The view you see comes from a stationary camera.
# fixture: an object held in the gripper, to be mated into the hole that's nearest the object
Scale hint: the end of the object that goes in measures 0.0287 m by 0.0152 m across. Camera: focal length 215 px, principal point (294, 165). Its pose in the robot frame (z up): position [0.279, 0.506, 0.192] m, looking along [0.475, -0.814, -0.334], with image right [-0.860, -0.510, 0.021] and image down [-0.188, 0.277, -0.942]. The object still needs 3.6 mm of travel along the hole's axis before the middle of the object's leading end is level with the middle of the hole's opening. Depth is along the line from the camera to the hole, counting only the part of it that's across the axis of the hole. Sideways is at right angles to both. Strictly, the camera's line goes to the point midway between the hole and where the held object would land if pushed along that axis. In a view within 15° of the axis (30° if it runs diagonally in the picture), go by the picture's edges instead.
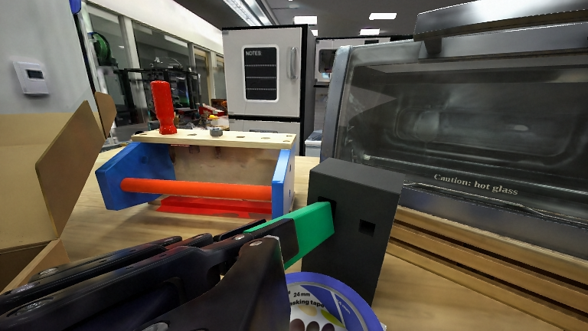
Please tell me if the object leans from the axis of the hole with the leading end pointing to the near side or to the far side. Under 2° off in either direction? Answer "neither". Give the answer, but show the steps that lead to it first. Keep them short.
Leading end at (324, 217)
30 mm back along its center line: (308, 227)
If it were straight, that would be at (310, 235)
The difference has a component of 4.3 px to the near side
At about 0.94 px/mm, that's 4.3 / 0.94 = 4.6 mm
Its back end leans asin(4.6 / 30) = 9° that way, so its leading end points to the far side
Answer: Far side

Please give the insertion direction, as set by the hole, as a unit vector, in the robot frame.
[0.00, -1.00, 0.00]

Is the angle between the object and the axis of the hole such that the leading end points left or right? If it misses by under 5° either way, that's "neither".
Right

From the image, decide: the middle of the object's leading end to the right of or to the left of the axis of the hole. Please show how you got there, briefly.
Leading end at (324, 217), hole at (325, 213)
Gap along the axis ≈ 3.6 mm
Pushed straight in, it lands at (326, 215)
Its miss has a component of 2.3 px right
Scale that way ≈ 1.12 px/mm
Offset = 2.3 / 1.12 = 2.1 mm
Answer: Right

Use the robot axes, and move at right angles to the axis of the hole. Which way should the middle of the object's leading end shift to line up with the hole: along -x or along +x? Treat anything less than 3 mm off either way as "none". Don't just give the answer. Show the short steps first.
Move right ≈ -2.0 mm, along [-0.87, 0.00, -0.49]
Move to the far side ≈ -1.3 mm, along [0.49, 0.00, -0.87]
x: -2.0 × -0.87 + -1.3 × 0.49 = 1.1 mm
Answer: none

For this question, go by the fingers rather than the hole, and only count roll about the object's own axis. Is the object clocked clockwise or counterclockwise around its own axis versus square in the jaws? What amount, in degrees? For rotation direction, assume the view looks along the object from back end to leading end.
Clockwise, 2°

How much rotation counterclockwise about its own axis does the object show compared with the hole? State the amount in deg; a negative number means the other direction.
21

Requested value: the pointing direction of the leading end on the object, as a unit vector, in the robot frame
[-0.08, -0.97, -0.22]

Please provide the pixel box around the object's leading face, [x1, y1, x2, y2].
[315, 201, 334, 233]

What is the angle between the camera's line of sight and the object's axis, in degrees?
30°

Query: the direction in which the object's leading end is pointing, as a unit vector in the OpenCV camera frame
[0.56, -0.05, 0.83]
